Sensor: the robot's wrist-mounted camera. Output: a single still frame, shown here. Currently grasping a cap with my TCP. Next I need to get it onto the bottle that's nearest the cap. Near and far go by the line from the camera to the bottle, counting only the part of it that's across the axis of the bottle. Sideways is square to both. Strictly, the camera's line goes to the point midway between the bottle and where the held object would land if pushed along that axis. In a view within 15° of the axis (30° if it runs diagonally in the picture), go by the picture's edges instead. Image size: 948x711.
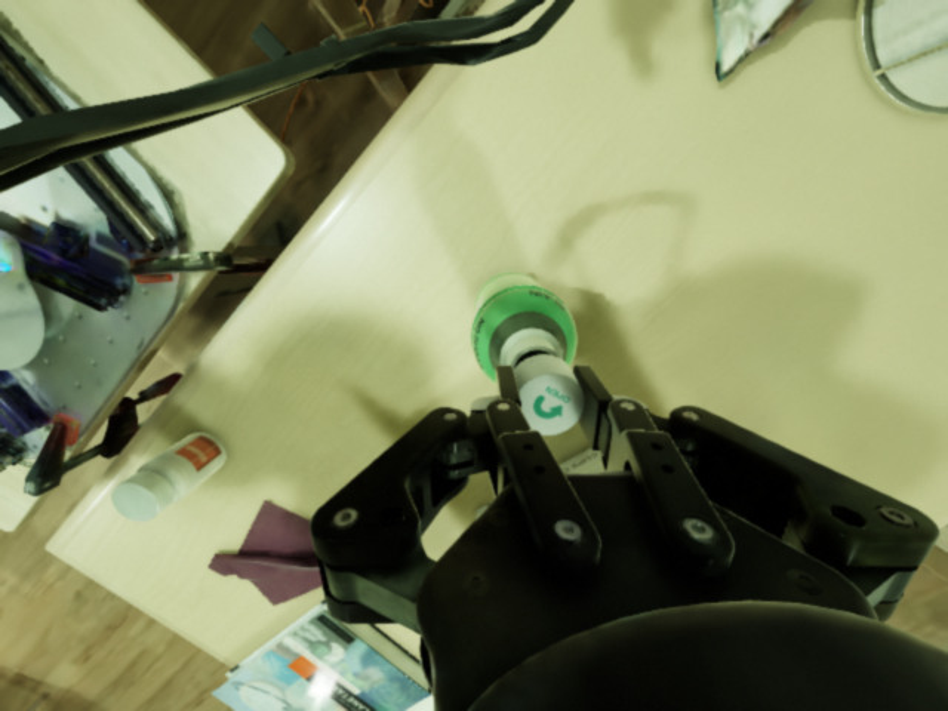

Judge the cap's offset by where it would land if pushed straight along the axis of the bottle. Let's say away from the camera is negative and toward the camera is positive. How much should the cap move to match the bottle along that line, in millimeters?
+7 mm
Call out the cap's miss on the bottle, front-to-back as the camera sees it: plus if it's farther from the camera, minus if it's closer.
+7 mm
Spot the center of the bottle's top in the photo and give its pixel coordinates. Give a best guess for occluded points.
[536, 371]
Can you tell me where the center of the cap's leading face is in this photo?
[541, 384]
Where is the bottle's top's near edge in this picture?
[526, 347]
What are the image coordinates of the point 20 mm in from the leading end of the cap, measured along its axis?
[549, 405]
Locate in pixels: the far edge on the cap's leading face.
[552, 411]
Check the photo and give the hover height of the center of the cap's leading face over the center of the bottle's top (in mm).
1 mm
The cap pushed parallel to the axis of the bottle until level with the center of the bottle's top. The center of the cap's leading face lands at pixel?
[540, 383]
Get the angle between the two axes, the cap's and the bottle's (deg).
4°
